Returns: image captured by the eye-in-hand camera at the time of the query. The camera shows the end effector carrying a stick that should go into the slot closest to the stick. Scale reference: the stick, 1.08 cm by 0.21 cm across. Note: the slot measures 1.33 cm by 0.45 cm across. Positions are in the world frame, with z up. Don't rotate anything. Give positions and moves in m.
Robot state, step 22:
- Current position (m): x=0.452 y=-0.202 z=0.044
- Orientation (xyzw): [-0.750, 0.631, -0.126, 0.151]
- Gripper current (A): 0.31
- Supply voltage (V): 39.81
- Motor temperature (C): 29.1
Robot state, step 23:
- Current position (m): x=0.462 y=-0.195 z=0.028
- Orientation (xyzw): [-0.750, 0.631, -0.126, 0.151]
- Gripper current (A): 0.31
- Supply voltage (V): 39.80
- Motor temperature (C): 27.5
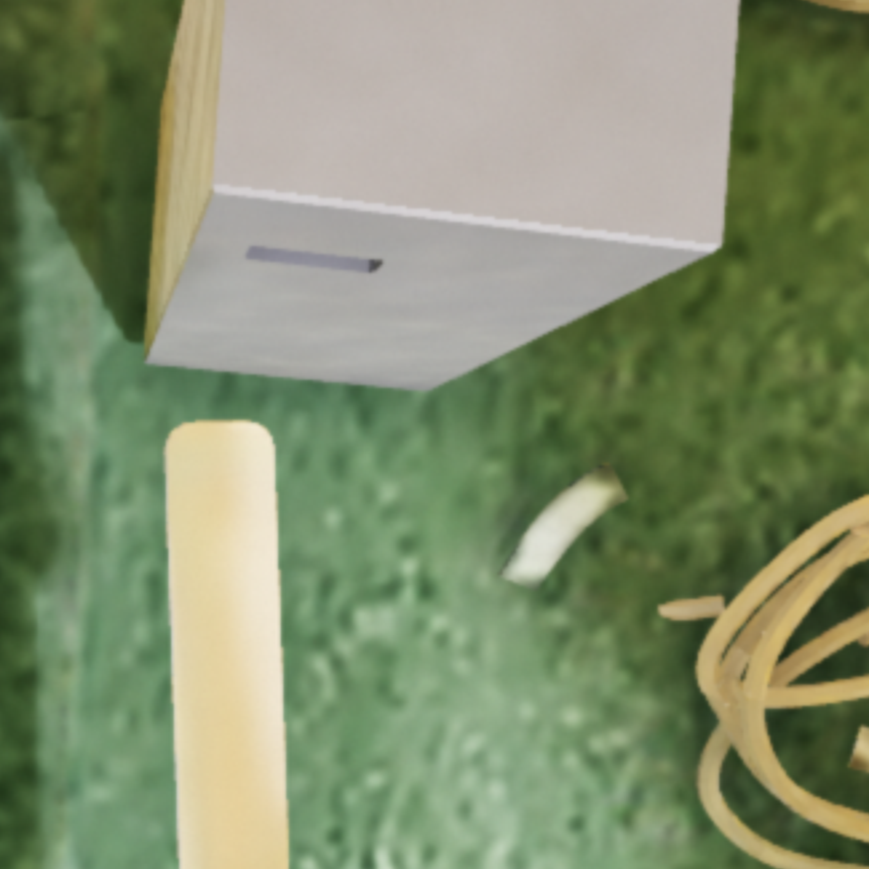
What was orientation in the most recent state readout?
[-0.750, 0.631, -0.126, 0.151]

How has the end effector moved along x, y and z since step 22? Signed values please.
x=0.010 y=0.007 z=-0.016
